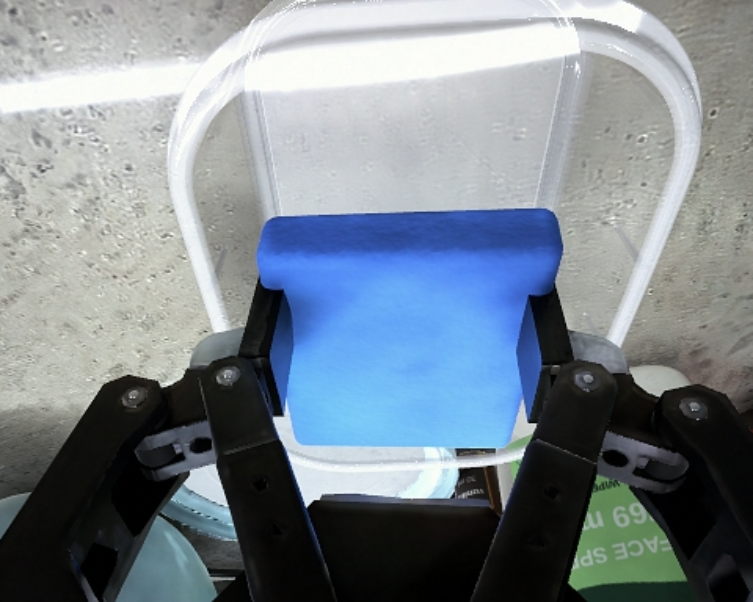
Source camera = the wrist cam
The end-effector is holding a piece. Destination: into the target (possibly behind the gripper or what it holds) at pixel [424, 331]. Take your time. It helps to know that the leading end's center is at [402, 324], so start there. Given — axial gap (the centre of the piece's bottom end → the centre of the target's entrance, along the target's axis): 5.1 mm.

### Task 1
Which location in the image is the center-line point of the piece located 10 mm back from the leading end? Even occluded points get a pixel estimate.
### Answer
[401, 351]
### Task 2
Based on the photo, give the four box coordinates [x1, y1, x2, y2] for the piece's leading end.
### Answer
[265, 200, 551, 413]
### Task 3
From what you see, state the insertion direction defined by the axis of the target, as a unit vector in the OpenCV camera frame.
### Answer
[-0.03, -0.75, 0.66]
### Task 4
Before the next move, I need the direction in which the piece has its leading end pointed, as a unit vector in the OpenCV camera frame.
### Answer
[0.08, -0.74, 0.67]
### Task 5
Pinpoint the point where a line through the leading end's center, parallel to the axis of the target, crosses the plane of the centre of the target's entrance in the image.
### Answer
[401, 311]
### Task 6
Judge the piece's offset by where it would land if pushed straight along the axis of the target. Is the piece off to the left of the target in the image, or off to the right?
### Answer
It's off to the left.
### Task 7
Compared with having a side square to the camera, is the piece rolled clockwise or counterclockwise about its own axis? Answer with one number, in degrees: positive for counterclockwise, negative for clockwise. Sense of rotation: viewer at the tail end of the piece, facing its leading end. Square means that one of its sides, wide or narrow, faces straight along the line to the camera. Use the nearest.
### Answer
0
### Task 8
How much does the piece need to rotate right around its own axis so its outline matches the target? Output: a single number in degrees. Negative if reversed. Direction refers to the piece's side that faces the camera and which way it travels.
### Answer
0
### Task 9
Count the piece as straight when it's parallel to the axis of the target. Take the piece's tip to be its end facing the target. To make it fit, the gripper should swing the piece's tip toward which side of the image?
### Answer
Left
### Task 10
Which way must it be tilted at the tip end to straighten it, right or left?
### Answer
left
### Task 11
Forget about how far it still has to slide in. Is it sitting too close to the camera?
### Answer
Yes
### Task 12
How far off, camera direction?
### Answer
10.6 mm too close to the camera.
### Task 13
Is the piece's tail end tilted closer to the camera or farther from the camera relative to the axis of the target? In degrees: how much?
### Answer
2° closer
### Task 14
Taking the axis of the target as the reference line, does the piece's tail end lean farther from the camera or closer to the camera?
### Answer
Closer
